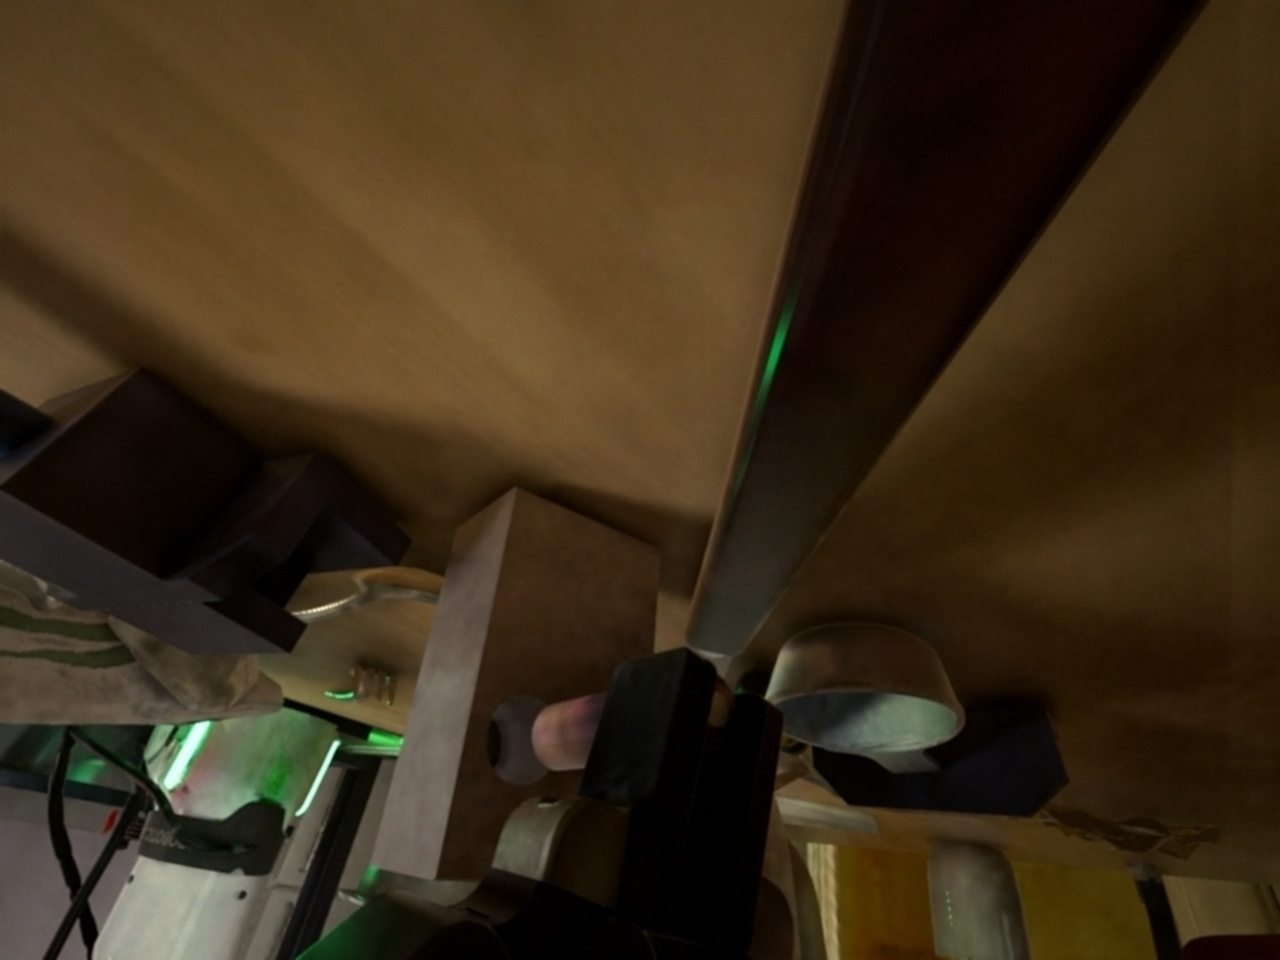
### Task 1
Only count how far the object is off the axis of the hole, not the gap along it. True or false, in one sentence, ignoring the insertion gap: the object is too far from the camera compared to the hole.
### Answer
True, it is too far from the camera.
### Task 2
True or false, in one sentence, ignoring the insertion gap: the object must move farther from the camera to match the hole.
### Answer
False, it must not move farther from the camera.
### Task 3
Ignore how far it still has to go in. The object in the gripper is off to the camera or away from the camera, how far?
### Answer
Away from the camera, 2.2 mm.
